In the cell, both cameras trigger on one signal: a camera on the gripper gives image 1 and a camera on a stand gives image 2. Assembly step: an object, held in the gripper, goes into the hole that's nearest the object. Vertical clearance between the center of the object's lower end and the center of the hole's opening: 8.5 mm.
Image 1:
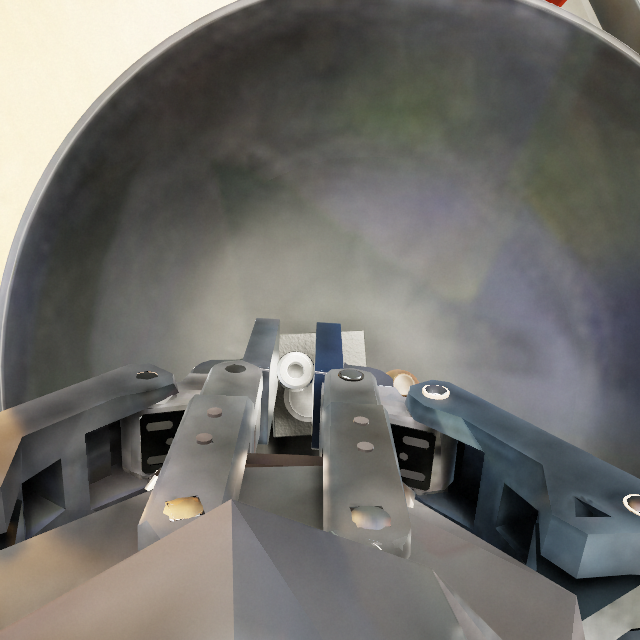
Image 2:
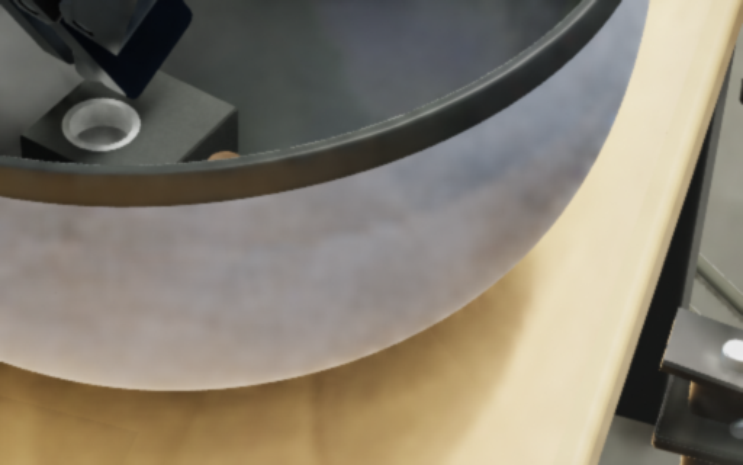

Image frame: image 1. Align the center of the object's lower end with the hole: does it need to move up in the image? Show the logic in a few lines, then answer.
Leading end at (295, 373), hole at (308, 396)
Gap along the axis ≈ 8.5 mm
Pushed straight in, it lands at (293, 375)
Its miss has a component of 21.0 px up in the image
Scale that way ≈ 3.23 px/mm
Offset = 21.0 / 3.23 = 6.5 mm
Answer: No
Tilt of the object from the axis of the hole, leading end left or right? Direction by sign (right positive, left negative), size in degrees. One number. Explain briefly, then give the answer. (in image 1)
Leading end at (295, 373)
10 mm back along its center line: (295, 370)
If it were straight, that would be at (298, 370)
The difference has a component of 2.5 px left
At about 3.53 px/mm, that's 2.5 / 3.53 = 0.7 mm
Its back end leans asin(0.7 / 10) = 4° that way, so its leading end points right
Answer: 4
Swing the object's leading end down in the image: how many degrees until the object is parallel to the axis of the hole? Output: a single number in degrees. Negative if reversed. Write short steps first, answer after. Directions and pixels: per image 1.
Leading end at (295, 373)
10 mm back along its center line: (295, 370)
If it were straight, that would be at (298, 370)
The difference has a component of 0.0 px up in the image
At about 3.54 px/mm, that's 0.0 / 3.54 = 0.0 mm
Its back end leans asin(0.0 / 10) = 0° that way
Answer: 0
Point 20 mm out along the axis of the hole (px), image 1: (315, 393)
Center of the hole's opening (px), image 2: (101, 124)
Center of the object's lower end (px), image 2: (103, 65)
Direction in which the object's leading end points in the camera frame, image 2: [0.02, 0.74, 0.67]
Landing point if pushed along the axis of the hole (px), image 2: (104, 97)
